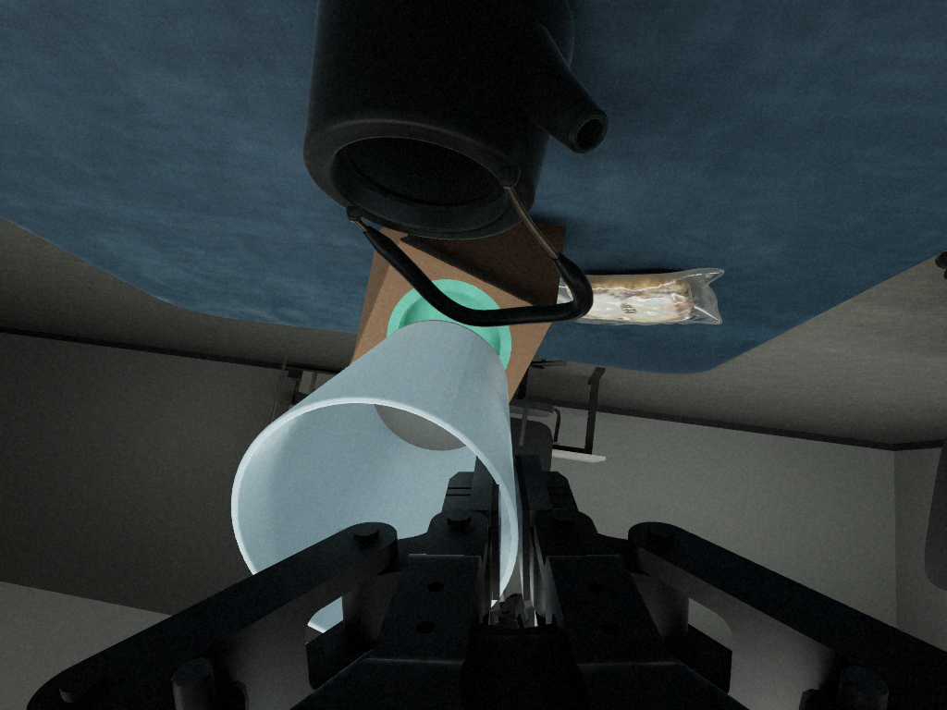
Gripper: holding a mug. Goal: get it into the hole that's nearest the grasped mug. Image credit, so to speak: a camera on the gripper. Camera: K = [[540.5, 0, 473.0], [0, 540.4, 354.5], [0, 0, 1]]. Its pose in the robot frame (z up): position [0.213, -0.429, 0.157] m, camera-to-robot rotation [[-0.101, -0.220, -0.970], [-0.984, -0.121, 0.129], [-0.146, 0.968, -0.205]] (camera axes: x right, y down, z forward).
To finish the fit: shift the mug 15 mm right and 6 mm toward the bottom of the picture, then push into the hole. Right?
No. That move goes the wrong way. Tilt the mug's rear end 3° left, pivoting on its leading end. Shift the mug 15 mm left and 6 mm toward the bottom of the picture. Then push it straight in.

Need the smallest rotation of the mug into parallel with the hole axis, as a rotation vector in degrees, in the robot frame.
[-2, 0, 3]

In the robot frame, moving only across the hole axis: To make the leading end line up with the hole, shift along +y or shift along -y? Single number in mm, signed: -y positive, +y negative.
-14

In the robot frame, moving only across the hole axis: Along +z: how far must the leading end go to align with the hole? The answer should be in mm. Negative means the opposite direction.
6

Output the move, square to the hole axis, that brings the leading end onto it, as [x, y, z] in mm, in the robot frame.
[-3.3, 14.2, 5.8]

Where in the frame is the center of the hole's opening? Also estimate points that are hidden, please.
[448, 342]

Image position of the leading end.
[437, 388]

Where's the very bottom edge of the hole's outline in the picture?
[448, 391]

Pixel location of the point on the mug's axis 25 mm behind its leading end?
[427, 410]

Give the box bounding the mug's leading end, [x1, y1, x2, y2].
[368, 319, 508, 451]

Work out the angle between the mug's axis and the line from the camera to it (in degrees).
23°

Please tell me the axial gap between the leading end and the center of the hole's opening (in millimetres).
93 mm

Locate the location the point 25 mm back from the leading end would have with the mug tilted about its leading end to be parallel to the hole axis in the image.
[423, 409]

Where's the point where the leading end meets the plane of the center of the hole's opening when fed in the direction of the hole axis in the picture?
[471, 334]

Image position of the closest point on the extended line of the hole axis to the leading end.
[405, 397]
